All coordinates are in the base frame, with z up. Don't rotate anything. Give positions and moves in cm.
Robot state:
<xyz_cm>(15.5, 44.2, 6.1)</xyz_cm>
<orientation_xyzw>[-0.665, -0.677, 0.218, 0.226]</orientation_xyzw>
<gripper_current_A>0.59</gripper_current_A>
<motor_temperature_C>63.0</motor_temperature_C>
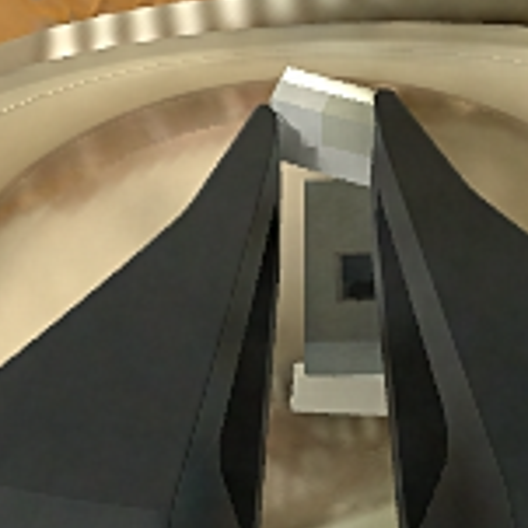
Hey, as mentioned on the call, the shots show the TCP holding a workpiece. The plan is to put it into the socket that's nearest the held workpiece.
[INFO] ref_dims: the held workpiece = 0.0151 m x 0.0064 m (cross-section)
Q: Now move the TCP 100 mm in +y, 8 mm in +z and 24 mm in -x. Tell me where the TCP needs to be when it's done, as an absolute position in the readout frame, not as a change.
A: (13.1, 54.2, 6.9)
